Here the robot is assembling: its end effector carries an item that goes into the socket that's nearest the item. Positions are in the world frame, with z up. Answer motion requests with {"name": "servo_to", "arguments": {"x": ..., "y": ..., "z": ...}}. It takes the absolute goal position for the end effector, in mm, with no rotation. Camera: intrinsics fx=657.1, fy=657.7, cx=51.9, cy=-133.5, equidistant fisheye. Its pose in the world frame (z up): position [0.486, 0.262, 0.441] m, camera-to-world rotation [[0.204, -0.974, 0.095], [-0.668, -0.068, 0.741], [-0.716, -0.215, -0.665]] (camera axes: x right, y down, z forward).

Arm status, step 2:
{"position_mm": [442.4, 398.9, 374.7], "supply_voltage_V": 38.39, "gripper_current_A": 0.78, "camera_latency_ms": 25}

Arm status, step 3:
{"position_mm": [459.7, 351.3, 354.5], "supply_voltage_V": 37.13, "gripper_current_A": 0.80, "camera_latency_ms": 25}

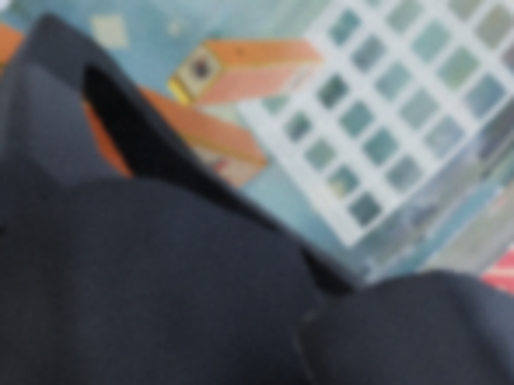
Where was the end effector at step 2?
[442.4, 398.9, 374.7]
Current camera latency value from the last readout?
25 ms
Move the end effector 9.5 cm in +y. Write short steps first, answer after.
Now at [459.7, 351.3, 354.5]
Move by [0.0, 95.0, 0.0]
x: 459.7 + 0.0 = 459.7
y: 351.3 + 95.0 = 446.3
z: 354.5 + 0.0 = 354.5
Answer: {"name": "servo_to", "arguments": {"x": 459.7, "y": 446.3, "z": 354.5}}
